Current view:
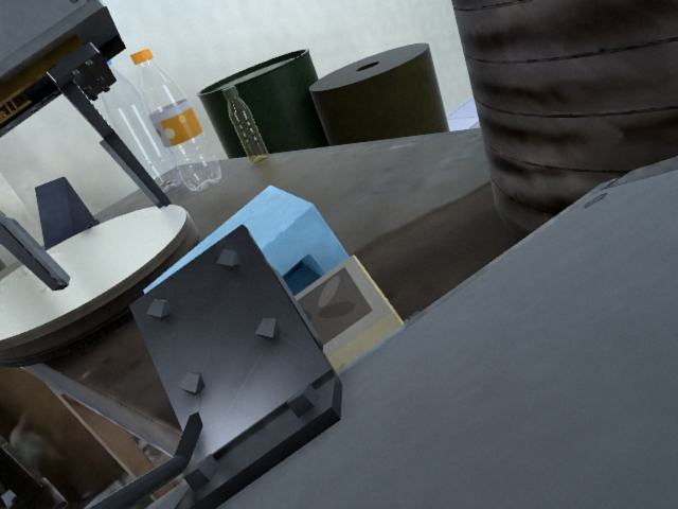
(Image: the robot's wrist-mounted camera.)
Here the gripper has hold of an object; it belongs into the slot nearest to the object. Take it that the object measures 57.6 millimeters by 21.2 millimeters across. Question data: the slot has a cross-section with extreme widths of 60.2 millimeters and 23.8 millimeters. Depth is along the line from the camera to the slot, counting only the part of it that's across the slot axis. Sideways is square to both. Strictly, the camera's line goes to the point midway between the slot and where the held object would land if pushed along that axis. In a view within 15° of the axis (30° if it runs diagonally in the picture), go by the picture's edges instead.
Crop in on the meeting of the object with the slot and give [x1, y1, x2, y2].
[240, 200, 490, 450]
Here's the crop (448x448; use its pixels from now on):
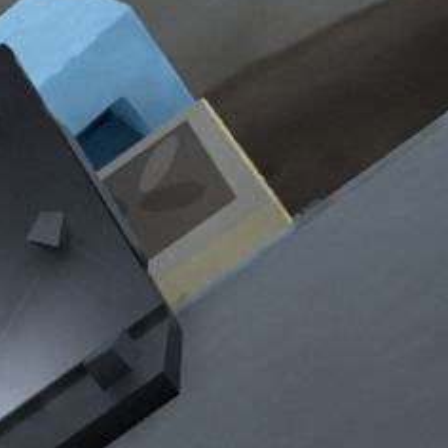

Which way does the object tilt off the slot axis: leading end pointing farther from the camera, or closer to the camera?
Farther

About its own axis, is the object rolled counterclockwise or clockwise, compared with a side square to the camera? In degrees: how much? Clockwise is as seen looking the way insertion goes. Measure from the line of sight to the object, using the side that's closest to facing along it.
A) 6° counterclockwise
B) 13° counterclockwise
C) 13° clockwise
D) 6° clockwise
B

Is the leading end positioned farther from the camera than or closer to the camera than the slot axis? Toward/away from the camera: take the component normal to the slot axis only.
Farther

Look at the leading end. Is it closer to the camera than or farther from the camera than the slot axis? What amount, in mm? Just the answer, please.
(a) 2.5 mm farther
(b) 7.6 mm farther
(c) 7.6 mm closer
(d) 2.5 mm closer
a

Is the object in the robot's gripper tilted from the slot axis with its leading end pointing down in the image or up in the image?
Up
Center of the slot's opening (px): [66, 193]
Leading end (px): [135, 185]
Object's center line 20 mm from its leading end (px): [152, 224]
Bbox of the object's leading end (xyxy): [24, 94, 241, 271]
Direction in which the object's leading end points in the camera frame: [-0.26, -0.40, 0.88]
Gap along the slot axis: 18.9 mm
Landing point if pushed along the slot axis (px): [106, 161]
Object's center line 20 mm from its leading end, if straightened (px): [169, 214]
